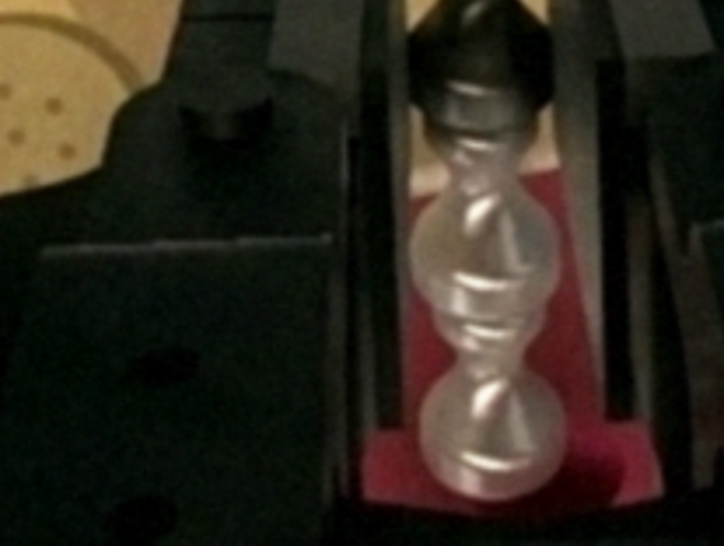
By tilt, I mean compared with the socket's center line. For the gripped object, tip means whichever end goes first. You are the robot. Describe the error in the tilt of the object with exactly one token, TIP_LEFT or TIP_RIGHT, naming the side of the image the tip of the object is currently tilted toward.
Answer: TIP_LEFT

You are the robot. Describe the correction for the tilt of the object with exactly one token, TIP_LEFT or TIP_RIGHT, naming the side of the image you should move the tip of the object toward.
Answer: TIP_RIGHT

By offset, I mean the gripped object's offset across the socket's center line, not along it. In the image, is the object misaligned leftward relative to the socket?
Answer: Yes
